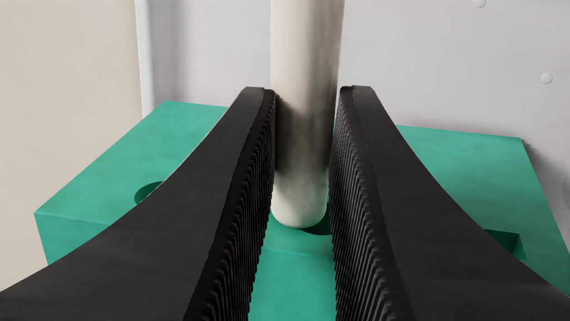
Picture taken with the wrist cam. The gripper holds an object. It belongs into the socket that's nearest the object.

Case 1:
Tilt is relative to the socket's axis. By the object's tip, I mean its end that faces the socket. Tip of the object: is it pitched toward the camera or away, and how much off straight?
Away, 8°

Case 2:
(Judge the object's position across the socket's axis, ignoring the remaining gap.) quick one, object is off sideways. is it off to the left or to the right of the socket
to the left

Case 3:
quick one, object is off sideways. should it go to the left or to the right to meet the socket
to the right

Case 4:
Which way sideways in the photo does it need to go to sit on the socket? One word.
right
